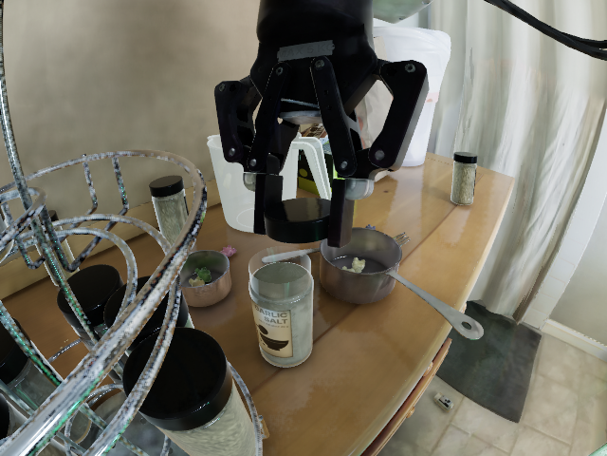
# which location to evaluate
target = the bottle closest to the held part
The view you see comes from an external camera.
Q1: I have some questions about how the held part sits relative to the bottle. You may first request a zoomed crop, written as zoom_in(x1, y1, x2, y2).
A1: zoom_in(210, 170, 390, 350)
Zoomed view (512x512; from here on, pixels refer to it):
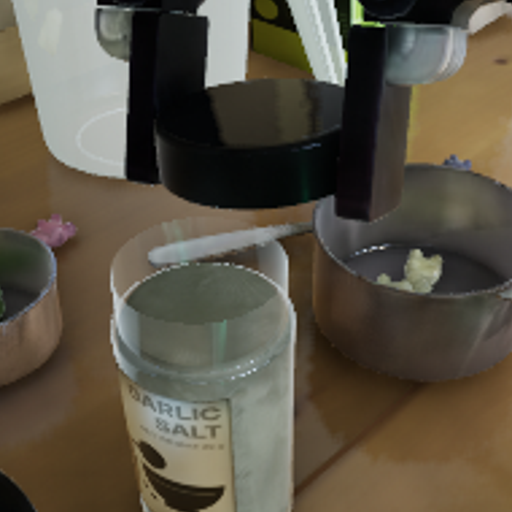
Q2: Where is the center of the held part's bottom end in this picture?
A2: (264, 163)
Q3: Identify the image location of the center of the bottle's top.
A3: (202, 310)
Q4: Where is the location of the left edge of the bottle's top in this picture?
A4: (122, 312)
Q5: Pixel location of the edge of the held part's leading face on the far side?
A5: (260, 126)
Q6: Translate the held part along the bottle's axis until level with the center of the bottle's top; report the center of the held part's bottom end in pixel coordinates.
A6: (266, 296)
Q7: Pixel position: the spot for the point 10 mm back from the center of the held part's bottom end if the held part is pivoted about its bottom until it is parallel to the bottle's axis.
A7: (264, 121)
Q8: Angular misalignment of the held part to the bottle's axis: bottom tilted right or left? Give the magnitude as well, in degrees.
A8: 3° right
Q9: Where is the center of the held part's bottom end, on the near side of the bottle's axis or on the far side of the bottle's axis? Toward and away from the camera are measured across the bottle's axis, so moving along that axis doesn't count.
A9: far side
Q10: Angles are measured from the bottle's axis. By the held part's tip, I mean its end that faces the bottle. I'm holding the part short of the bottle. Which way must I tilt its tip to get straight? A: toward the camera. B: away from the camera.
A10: B
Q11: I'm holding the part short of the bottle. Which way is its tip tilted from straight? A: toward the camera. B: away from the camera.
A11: A
